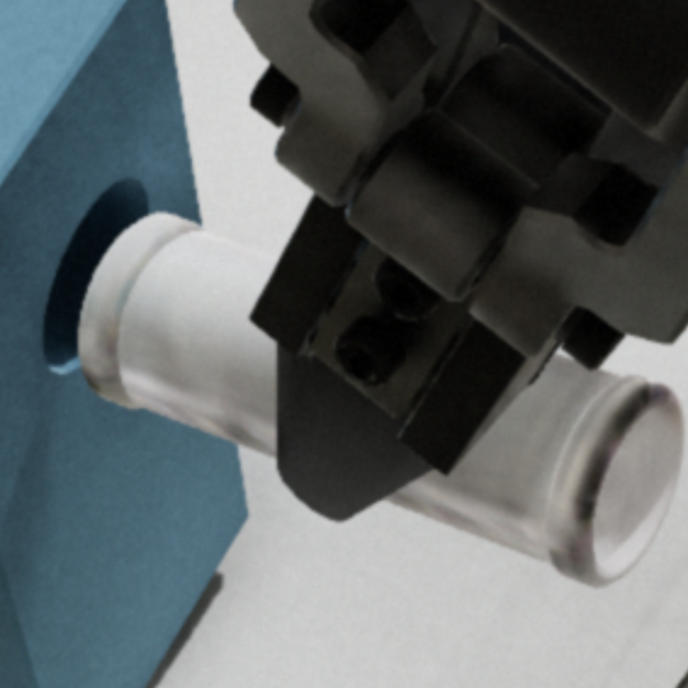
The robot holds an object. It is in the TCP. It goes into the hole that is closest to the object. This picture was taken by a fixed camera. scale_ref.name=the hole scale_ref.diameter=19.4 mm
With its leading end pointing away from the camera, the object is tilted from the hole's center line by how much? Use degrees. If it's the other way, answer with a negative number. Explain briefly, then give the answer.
If it were straight, the object would be seen about 70° from end-on
It's seen about 59° from end-on
Its tail end leans 70 - 59 = 11° toward the camera, so its leading end points away from the camera
Final answer: 11
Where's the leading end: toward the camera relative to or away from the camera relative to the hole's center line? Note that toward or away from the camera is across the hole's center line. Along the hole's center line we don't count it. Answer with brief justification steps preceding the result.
Leading end at (133, 305), hole at (96, 276)
Gap along the axis ≈ 2.9 mm
Pushed straight in, it lands at (106, 293)
Its miss has a component of 15.4 px away from the camera
Scale that way ≈ 3.86 px/mm
Offset = 15.4 / 3.86 = 4.0 mm
Final answer: away
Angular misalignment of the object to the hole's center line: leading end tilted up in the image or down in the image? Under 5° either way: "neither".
neither
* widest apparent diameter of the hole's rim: 208 px
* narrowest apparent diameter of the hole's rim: 75 px
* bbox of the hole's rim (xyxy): [42, 178, 148, 373]
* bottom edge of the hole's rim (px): (56, 373)
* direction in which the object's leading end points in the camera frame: [-0.79, -0.30, 0.54]
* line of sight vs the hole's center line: 69°
